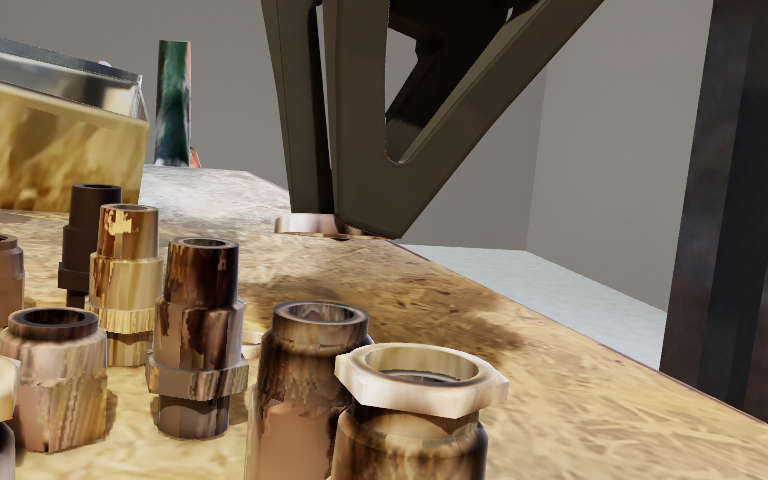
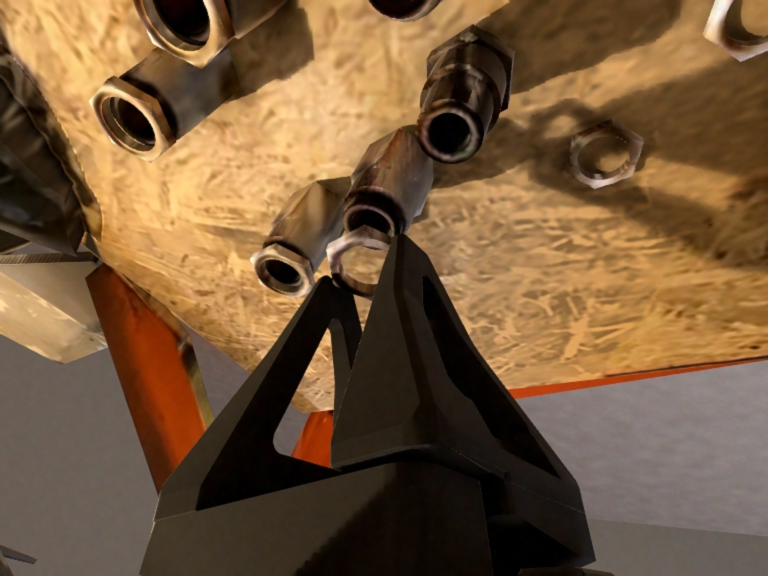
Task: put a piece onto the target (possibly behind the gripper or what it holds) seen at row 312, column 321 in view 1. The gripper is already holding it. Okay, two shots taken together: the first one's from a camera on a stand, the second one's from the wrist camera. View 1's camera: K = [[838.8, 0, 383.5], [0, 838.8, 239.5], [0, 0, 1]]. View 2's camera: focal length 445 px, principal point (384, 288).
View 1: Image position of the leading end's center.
(337, 236)

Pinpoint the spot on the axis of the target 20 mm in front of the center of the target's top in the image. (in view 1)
(328, 222)

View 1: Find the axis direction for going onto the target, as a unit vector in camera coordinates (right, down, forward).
[-0.09, 0.98, 0.15]

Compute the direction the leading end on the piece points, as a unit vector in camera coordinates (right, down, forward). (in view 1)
[-0.05, 1.00, -0.04]

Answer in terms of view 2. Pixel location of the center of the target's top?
(371, 226)

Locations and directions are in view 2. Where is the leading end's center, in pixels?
(369, 262)

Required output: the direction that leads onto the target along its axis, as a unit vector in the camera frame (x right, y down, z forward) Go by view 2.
[0.28, -0.71, 0.65]

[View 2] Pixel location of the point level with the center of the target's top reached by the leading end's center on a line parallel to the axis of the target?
(384, 230)

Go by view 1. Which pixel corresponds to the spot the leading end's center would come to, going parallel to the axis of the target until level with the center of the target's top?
(330, 308)

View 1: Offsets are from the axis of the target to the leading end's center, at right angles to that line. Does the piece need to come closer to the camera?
Yes.

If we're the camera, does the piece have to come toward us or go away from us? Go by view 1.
toward us

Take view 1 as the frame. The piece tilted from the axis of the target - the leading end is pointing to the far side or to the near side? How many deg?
11 degrees to the near side

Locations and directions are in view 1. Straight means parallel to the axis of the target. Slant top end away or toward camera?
toward

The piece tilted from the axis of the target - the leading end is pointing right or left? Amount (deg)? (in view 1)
2 degrees right

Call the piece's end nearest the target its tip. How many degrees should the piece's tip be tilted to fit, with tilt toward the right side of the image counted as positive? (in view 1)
-2°
